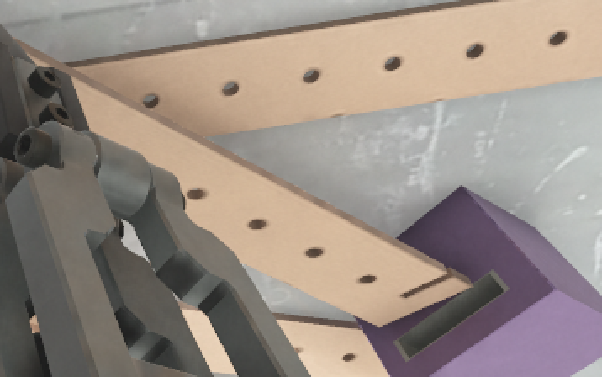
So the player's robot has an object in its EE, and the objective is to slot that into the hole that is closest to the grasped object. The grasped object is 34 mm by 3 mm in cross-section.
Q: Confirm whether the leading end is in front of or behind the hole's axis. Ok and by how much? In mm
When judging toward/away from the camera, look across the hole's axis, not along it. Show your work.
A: Leading end at (422, 303), hole at (448, 316)
Gap along the axis ≈ 3.7 mm
Pushed straight in, it lands at (429, 306)
Its miss has a component of 21.3 px away from the viewer
Scale that way ≈ 3.35 px/mm
Offset = 21.3 / 3.35 = 6.4 mm
=> behind, 6.4 mm
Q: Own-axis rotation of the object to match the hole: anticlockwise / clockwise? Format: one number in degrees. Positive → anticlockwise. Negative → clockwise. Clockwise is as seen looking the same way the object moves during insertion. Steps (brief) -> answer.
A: Across its leading end, its midline runs from (377, 322) to (470, 281)
Matched to the hole, that would run from (382, 332) to (464, 272)
So it's rolled about 11° clockwise
=> 11
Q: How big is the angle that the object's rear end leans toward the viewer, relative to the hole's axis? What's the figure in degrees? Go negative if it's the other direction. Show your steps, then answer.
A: Leading end at (422, 303)
50 mm back along its center line: (314, 249)
If it were straight, that would be at (314, 250)
The difference has a component of 0.4 px toward the viewer
At about 2.91 px/mm, that's 0.4 / 2.91 = 0.1 mm
Its rear end leans asin(0.1 / 50) = 0° that way
=> 0
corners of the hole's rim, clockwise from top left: (397, 340), (489, 273), (504, 291), (409, 358)
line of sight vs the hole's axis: 33 degrees
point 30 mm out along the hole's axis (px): (384, 286)
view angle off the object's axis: 35 degrees
